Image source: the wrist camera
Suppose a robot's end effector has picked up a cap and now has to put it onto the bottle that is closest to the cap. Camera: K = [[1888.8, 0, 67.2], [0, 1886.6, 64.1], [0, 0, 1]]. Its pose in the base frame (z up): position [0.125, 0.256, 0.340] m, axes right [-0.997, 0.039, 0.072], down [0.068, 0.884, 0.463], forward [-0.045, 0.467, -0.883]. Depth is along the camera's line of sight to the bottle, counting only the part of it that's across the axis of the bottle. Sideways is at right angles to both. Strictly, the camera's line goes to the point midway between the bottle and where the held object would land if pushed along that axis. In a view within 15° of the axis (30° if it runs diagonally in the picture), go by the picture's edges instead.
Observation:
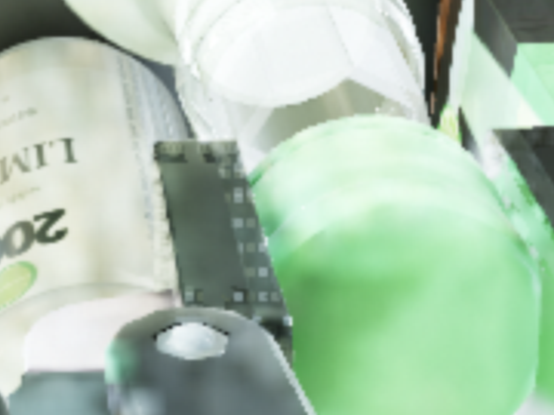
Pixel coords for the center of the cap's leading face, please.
(360, 242)

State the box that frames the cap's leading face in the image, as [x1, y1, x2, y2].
[220, 114, 501, 363]

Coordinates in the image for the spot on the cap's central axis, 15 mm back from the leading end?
(393, 328)

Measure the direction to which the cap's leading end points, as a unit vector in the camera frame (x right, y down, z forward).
[-0.04, -0.38, 0.92]

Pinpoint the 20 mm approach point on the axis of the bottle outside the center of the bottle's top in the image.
(380, 281)

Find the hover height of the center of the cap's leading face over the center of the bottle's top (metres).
0.0111 m

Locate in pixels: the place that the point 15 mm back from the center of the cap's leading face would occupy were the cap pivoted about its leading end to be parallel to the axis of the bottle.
(399, 342)

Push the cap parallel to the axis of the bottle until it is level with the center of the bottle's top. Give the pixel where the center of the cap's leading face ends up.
(336, 177)

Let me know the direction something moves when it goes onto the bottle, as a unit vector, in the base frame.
[0.00, 0.00, -1.00]

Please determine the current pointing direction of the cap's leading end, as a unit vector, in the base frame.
[-0.03, 0.09, -1.00]

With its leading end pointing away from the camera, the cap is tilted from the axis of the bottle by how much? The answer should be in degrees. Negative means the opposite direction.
6

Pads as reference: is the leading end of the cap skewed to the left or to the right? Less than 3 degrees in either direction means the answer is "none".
none

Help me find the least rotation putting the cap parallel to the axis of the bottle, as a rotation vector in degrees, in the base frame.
[-5, -2, 0]

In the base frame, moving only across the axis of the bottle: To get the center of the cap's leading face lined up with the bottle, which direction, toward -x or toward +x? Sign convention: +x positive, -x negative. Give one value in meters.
0.0003

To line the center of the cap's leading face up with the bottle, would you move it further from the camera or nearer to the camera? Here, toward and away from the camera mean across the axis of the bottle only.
nearer

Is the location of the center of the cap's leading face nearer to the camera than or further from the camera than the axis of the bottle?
further
